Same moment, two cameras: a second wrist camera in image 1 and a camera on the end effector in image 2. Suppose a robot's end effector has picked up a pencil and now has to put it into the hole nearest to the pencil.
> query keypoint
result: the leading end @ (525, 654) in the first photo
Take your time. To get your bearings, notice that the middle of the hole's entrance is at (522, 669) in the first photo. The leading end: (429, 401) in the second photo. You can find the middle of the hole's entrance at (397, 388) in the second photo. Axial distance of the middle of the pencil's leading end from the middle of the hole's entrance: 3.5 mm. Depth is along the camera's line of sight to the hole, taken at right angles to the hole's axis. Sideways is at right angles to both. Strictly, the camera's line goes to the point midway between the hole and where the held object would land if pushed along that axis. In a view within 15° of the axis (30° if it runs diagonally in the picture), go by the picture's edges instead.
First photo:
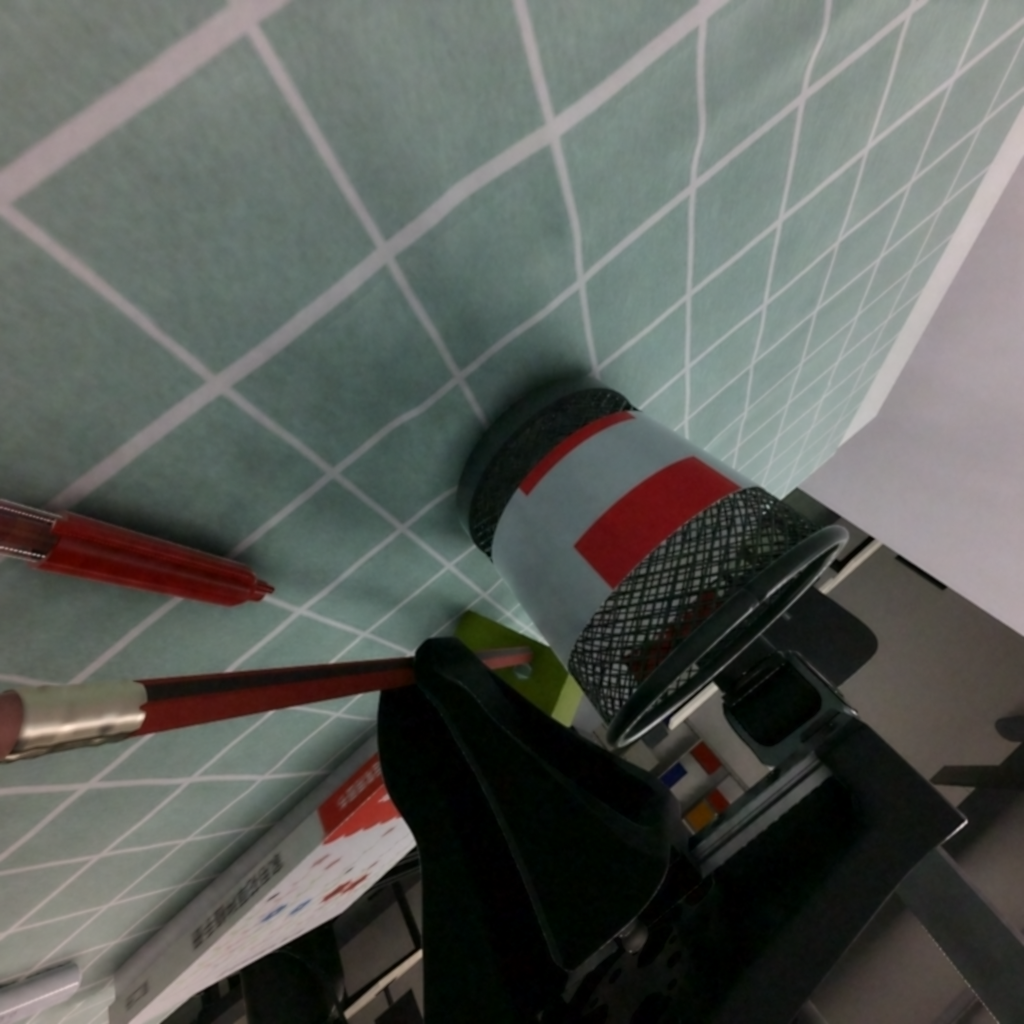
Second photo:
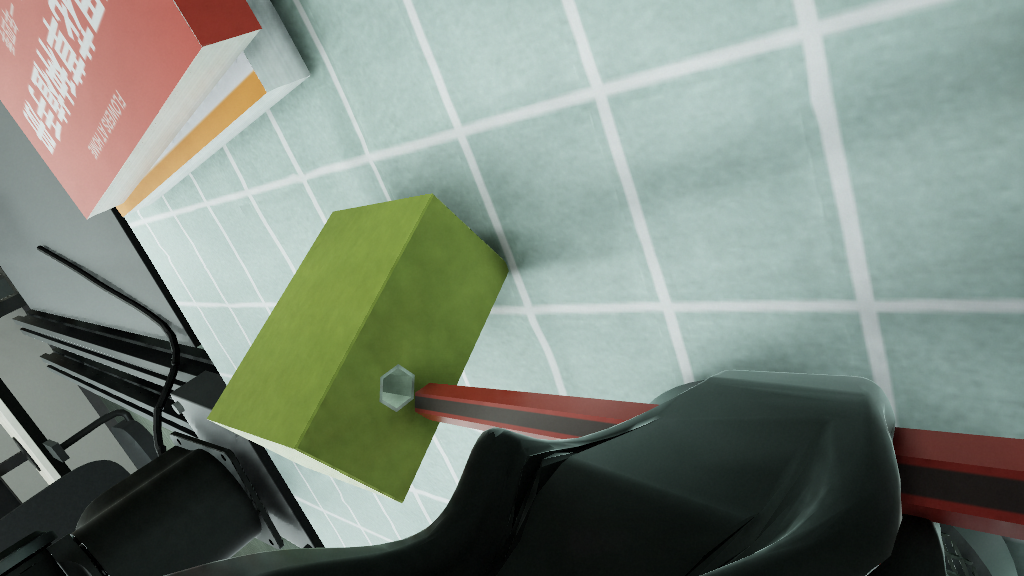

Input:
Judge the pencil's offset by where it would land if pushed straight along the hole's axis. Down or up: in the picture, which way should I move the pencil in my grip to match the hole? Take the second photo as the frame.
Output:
up
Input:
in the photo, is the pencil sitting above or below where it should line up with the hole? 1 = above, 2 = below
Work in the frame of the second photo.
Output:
2
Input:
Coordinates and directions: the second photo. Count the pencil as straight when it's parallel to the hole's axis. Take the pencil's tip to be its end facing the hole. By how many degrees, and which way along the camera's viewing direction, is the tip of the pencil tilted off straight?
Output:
12° away from the camera
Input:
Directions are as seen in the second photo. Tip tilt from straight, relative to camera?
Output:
12° away from the camera.
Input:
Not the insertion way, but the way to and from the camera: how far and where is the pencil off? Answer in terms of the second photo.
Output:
6.5 mm too far from the camera
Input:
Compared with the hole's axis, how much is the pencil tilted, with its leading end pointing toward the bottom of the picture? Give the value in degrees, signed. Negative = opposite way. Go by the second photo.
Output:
1
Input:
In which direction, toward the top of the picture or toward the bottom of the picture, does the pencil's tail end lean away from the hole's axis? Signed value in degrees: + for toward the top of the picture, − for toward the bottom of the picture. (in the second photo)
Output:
1
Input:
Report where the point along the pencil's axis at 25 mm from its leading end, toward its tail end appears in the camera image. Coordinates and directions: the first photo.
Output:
(506, 657)
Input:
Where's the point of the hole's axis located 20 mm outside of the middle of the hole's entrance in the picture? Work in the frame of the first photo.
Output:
(509, 662)
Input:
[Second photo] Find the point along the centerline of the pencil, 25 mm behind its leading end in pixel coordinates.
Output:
(488, 410)
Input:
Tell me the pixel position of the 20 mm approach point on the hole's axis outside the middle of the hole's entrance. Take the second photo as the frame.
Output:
(457, 397)
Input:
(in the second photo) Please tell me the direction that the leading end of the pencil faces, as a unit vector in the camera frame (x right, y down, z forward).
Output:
[-0.54, 0.08, 0.84]
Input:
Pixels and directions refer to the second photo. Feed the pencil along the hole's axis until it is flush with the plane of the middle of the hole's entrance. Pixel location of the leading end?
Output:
(419, 399)
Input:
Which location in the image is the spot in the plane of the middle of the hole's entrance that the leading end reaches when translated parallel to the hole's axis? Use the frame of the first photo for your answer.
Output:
(527, 655)
